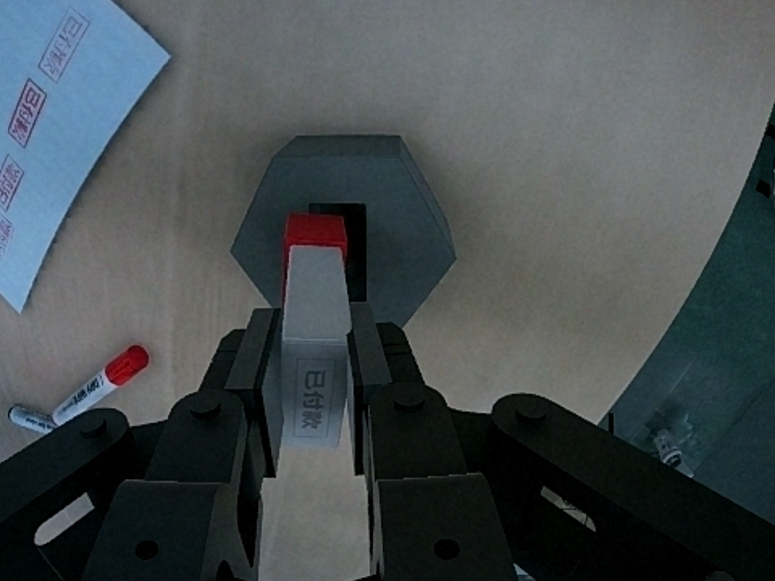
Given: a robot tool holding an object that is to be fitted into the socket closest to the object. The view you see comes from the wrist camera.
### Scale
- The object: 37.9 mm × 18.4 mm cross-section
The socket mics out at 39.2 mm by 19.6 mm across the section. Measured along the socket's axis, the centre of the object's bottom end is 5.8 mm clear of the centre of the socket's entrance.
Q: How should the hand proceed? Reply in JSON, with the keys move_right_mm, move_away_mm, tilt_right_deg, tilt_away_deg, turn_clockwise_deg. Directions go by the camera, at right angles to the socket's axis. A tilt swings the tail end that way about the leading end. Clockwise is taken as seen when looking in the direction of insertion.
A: {"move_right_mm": 7.9, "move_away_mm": -4.0, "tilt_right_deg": -10, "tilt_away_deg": 4, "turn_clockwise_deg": -7}

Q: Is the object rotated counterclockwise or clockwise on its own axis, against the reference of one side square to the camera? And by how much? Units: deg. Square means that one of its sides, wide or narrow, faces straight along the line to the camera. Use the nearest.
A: 4° clockwise

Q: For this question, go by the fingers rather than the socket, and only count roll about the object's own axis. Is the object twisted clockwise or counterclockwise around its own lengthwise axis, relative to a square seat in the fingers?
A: clockwise

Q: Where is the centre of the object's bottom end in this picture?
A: (312, 264)

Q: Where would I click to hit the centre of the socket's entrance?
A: (339, 255)

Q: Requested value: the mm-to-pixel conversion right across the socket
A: 2.8

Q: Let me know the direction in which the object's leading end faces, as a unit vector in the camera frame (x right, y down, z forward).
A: [-0.02, -0.51, 0.86]

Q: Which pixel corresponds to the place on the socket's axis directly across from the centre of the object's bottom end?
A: (336, 262)

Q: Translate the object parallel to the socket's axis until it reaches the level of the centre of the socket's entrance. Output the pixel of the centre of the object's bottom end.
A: (315, 256)
